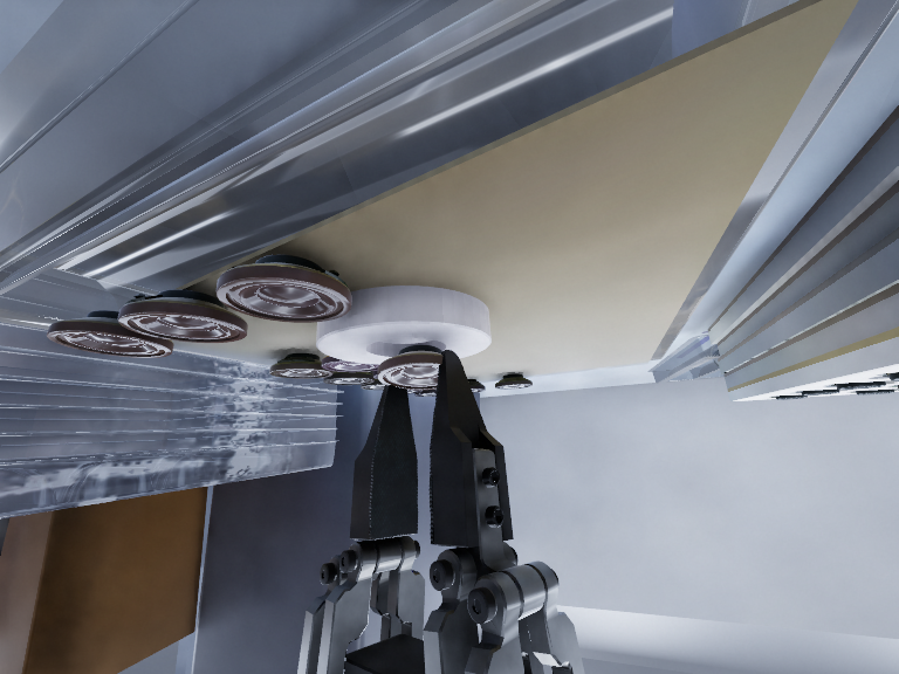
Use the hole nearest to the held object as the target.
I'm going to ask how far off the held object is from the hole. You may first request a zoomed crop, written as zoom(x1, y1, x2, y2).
zoom(340, 250, 520, 430)
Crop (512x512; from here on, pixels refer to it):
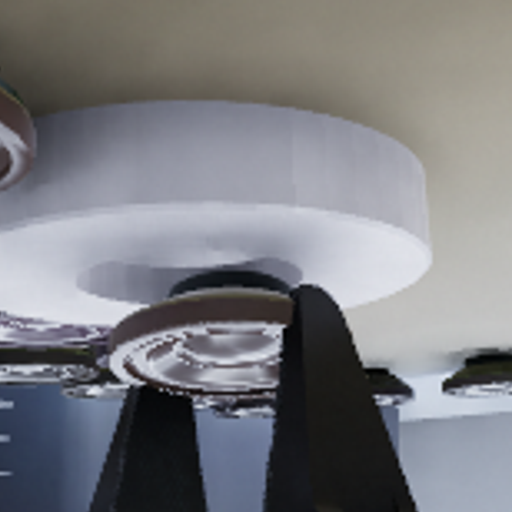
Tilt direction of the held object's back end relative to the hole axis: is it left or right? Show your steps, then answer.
Leading end at [231, 292]
10 mm back along its center line: [231, 362]
If it were straight, that would be at [233, 364]
The difference has a component of 2.0 px left
At about 7.39 px/mm, that's 2.0 / 7.39 = 0.3 mm
Its back end leans asin(0.3 / 10) = 2° that way, so its leading end points right
Final answer: Left
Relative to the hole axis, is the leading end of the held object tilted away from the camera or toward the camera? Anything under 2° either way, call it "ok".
Away
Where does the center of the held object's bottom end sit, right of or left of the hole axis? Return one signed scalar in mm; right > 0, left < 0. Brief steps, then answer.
Leading end at [231, 292], hole at [190, 281]
Gap along the axis ≈ 3.2 mm
Pushed straight in, it lands at [230, 270]
Its miss has a component of 40.2 px right
Scale that way ≈ 7.05 px/mm
Offset = 40.2 / 7.05 = 5.7 mm
Final answer: 5.7
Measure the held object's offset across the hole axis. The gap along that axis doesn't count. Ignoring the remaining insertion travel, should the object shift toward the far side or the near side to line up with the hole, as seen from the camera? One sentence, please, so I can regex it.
It should shift toward the far side.
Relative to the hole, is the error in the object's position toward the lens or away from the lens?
Toward the lens
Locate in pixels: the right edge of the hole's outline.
[303, 278]
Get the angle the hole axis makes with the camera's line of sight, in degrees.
76°
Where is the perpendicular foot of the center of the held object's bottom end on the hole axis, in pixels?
[191, 303]
